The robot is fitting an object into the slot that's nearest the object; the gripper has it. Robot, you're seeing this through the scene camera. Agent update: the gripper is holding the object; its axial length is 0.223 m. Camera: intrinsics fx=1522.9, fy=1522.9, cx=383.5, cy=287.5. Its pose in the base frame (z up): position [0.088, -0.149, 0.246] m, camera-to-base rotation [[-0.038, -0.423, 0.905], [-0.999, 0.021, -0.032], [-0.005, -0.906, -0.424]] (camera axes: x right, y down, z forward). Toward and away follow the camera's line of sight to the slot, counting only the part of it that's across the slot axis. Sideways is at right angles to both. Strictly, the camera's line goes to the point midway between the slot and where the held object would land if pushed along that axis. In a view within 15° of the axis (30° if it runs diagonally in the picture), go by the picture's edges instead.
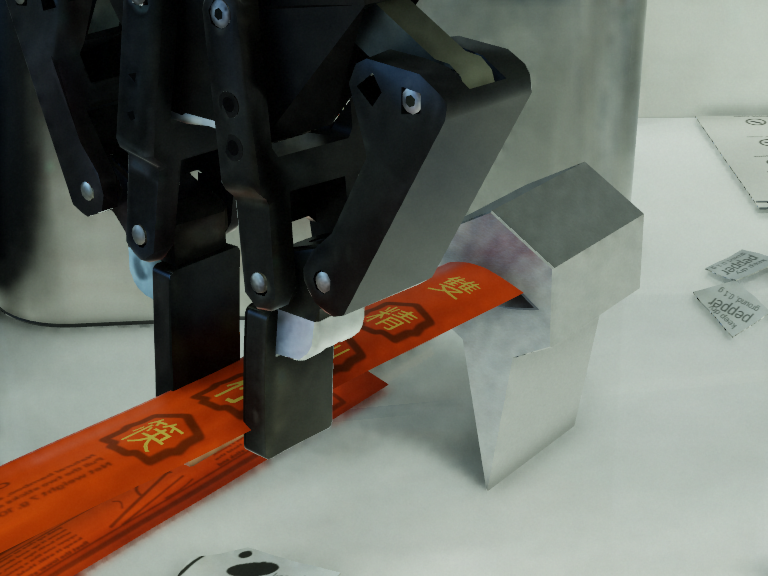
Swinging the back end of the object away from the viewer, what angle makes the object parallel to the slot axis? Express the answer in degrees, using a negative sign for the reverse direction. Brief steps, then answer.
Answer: If it were straight, the object would be seen about 41° from end-on
It's seen about 43° from end-on
Its back end leans 43 - 41 = 2° away from the viewer, so its leading end points toward the viewer
=> -2
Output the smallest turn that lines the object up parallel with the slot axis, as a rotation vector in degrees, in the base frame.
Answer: [-1, -1, 3]
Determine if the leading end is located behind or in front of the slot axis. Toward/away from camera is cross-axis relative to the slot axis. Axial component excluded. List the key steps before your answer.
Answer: Leading end at (486, 276), slot at (489, 290)
Gap along the axis ≈ 2.9 mm
Pushed straight in, it lands at (492, 272)
Its miss has a component of 11.3 px toward the viewer
Scale that way ≈ 2.72 px/mm
Offset = 11.3 / 2.72 = 4.2 mm
=> In front
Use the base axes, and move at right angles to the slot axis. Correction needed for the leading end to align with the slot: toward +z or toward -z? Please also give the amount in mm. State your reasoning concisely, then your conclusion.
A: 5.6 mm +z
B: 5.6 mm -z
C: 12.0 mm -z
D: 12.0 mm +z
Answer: Move toward the bottom of the picture ≈ 3.8 mm, along [-0.41, -0.49, -0.77]
Move away from the viewer ≈ 4.2 mm, along [0.50, 0.59, -0.64]
z: 3.8 × -0.77 + 4.2 × -0.64 = -5.6 mm
=> B
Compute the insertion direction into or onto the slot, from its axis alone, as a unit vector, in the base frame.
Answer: [0.76, -0.65, 0.00]
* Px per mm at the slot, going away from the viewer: 2.7
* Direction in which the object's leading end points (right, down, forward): [0.66, -0.30, 0.69]
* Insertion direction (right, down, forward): [0.62, -0.34, 0.71]
